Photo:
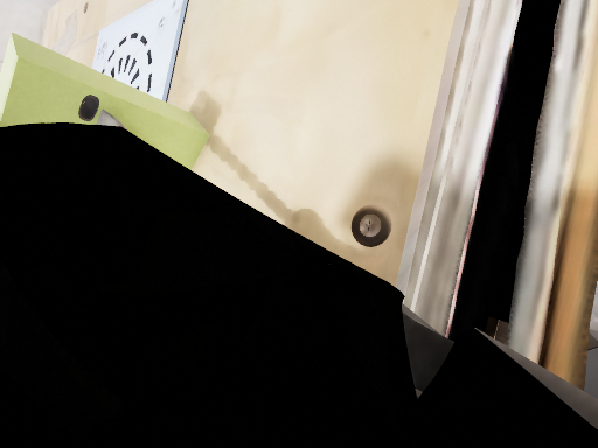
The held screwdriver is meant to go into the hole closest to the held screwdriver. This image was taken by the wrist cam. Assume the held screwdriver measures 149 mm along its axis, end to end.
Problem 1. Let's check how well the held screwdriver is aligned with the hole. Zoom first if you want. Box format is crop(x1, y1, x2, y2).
crop(30, 60, 150, 180)
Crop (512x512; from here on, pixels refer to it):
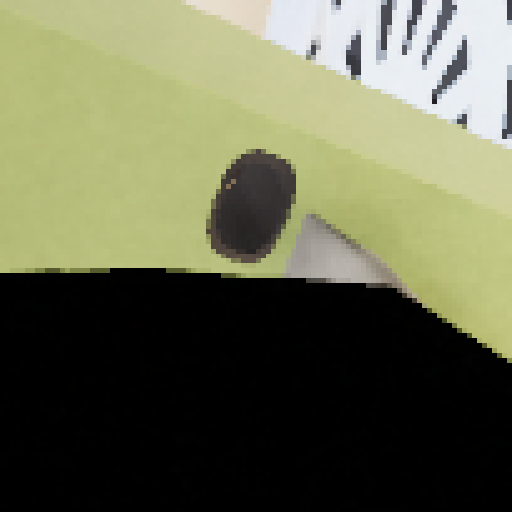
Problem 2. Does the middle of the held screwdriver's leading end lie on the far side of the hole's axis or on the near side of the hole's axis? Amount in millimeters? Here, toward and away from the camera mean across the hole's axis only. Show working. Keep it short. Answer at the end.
Leading end at (299, 245), hole at (251, 208)
Gap along the axis ≈ 0.3 mm
Pushed straight in, it lands at (298, 244)
Its miss has a component of 47.0 px to the far side
Scale that way ≈ 10.86 px/mm
Offset = 47.0 / 10.86 = 4.3 mm
Answer: Far side, 4.3 mm
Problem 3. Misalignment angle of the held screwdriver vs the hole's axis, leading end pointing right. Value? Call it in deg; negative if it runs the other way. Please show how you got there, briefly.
Leading end at (299, 245)
10 mm back along its center line: (353, 291)
If it were straight, that would be at (323, 292)
The difference has a component of 28.0 px right
At about 11.78 px/mm, that's 28.0 / 11.78 = 2.4 mm
Its tail end leans asin(2.4 / 10) = 14° that way, so its leading end points left
Answer: -14
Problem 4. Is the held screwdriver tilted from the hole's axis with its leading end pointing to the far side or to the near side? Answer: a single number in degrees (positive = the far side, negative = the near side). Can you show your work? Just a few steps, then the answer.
Leading end at (299, 245)
10 mm back along its center line: (353, 291)
If it were straight, that would be at (323, 292)
The difference has a component of 8.2 px to the far side
At about 10.54 px/mm, that's 8.2 / 10.54 = 0.8 mm
Its tail end leans asin(0.8 / 10) = 5° that way, so its leading end points to the near side
Answer: -5
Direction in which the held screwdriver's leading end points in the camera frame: [-0.75, -0.56, 0.35]
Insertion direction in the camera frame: [-0.58, -0.63, 0.52]
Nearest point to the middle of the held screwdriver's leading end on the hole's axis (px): (252, 209)
